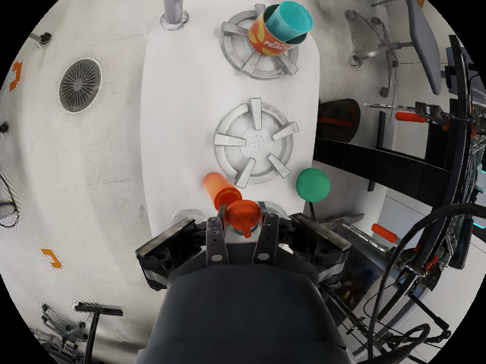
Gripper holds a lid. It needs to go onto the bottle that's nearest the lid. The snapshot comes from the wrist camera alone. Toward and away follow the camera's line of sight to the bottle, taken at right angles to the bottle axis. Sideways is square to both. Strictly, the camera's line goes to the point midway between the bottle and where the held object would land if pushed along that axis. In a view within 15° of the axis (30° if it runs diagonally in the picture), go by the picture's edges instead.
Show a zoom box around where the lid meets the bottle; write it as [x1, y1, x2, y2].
[180, 150, 280, 250]
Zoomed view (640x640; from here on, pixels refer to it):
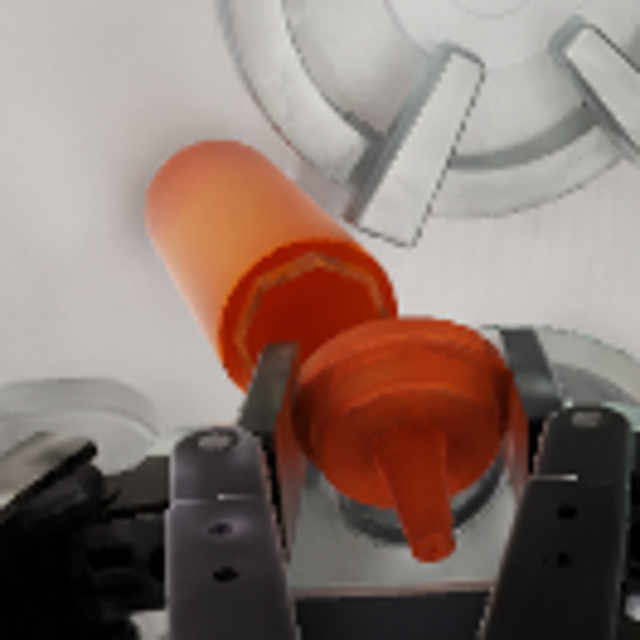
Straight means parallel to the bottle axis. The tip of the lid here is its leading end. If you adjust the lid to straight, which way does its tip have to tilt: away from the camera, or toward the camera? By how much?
Away from the camera, 10 degrees
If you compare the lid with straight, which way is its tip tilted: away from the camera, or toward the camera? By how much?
Toward the camera, 10 degrees
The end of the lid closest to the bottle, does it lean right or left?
It leans right.
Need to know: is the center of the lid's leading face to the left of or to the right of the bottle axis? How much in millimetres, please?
Right, 6.6 mm
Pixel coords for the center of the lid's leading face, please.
(400, 396)
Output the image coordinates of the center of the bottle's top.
(316, 334)
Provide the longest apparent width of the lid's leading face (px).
222 px
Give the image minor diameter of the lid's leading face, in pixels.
153 px
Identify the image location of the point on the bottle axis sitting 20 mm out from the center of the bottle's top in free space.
(345, 385)
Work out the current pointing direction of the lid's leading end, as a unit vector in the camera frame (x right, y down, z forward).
[-0.09, -0.59, 0.80]
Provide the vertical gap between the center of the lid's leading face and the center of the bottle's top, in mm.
30.9 mm
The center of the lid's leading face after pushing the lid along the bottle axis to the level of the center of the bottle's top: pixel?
(348, 317)
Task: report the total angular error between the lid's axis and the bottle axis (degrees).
21 deg
